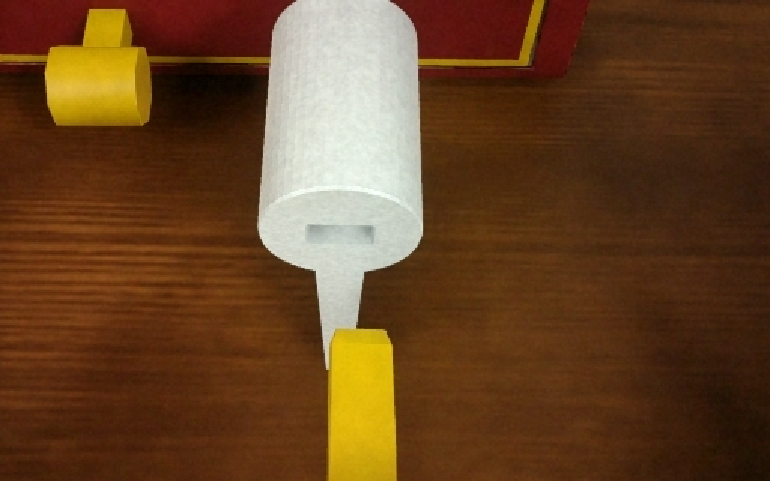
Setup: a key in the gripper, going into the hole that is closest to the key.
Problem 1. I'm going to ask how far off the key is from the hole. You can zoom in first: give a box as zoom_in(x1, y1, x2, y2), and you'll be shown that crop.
zoom_in(90, 21, 550, 481)
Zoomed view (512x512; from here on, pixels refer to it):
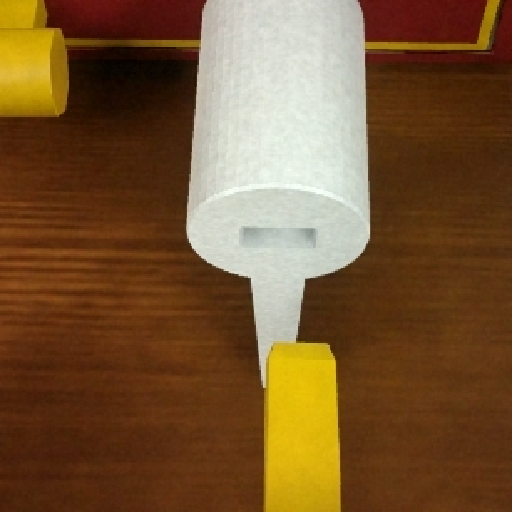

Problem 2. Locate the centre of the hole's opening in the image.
(278, 237)

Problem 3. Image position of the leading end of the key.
(300, 344)

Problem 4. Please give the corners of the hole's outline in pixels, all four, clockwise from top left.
(239, 226), (317, 228), (316, 248), (240, 246)

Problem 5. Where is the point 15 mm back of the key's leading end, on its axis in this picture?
(301, 458)

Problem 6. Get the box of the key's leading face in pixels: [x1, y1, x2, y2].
[269, 338, 330, 350]

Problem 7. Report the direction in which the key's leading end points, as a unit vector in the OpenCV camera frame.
[-0.03, -0.77, 0.64]

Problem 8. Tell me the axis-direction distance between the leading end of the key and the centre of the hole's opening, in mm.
19.0

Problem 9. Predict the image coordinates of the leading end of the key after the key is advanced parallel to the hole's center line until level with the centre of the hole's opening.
(301, 208)

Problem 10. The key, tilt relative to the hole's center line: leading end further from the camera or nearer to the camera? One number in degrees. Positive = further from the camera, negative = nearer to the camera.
9.7

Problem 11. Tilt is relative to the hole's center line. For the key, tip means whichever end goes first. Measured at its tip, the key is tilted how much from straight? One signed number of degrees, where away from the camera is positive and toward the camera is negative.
+9.7°

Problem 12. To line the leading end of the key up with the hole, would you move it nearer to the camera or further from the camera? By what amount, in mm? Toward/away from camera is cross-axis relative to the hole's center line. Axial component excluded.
7.3 mm further

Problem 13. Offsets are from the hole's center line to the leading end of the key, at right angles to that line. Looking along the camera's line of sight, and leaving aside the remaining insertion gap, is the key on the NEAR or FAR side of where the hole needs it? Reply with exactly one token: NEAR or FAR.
NEAR

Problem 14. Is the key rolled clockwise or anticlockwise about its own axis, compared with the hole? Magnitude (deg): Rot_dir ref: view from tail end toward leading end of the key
2.6° clockwise

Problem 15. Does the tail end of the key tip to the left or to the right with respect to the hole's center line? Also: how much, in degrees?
0.9° right
